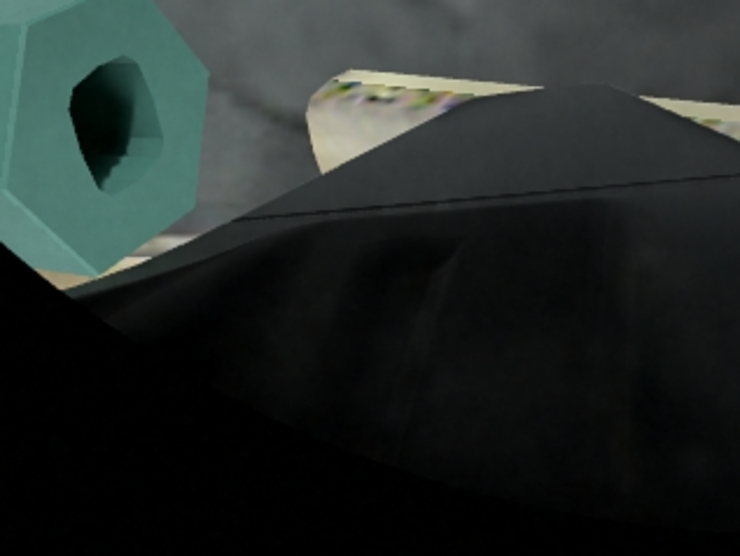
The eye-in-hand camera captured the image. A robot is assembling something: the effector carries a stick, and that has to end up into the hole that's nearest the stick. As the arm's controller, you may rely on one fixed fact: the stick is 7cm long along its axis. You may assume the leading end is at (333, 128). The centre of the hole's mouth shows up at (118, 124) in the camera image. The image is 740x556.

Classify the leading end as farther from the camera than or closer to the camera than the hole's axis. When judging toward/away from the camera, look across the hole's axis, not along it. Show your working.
Leading end at (333, 128), hole at (118, 124)
Gap along the axis ≈ 21.3 mm
Pushed straight in, it lands at (170, 122)
Its miss has a component of 51.5 px farther from the camera
Scale that way ≈ 6.65 px/mm
Offset = 51.5 / 6.65 = 7.7 mm
So: Farther
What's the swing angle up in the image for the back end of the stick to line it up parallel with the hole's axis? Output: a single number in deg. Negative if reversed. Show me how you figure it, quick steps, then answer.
Leading end at (333, 128)
10 mm back along its center line: (414, 139)
If it were straight, that would be at (423, 131)
The difference has a component of 8.6 px down in the image
At about 10.93 px/mm, that's 8.6 / 10.93 = 0.8 mm
Its back end leans asin(0.8 / 10) = 5° that way, so its leading end points up in the image
So: 5
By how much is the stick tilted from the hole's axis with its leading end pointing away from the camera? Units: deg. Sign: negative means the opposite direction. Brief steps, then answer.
If it were straight, the stick would be seen about 56° from end-on
It's seen about 48° from end-on
Its back end leans 56 - 48 = 8° closer to the camera, so its leading end points farther from the camera
So: 8
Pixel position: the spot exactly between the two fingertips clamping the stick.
(573, 191)
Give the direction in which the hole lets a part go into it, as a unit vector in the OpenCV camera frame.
[-0.83, -0.01, 0.56]
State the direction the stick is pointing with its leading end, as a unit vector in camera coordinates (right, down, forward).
[-0.73, -0.08, 0.68]
